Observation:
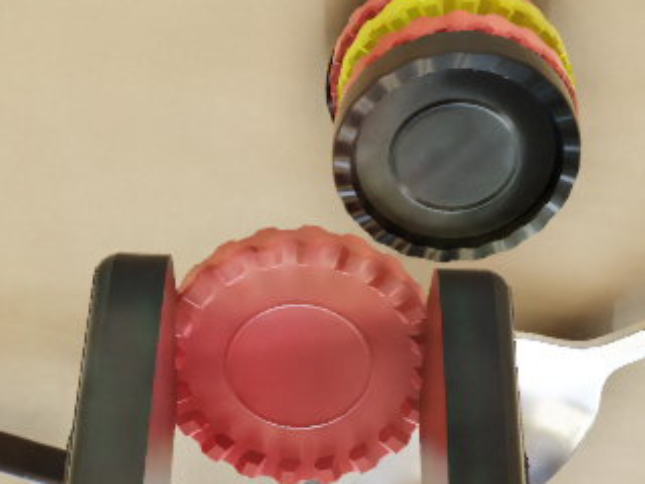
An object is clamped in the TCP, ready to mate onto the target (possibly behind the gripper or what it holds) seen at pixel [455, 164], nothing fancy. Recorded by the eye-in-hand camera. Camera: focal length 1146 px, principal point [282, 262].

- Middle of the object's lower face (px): [299, 348]
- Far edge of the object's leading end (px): [307, 460]
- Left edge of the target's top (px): [329, 168]
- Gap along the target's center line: 26.2 mm
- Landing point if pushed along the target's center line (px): [307, 219]
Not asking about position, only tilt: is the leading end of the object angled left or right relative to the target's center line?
Left
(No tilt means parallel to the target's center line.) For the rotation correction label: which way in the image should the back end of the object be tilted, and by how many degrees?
Left, 2°
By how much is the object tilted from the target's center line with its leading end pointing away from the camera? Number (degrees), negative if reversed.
9
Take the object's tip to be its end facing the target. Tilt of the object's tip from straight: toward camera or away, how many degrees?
Away, 9°
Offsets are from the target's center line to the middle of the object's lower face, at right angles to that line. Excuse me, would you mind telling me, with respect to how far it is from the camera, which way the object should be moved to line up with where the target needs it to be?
Nearer the camera
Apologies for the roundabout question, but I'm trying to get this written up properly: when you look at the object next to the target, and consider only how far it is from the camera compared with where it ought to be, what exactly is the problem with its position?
It's too far from the camera
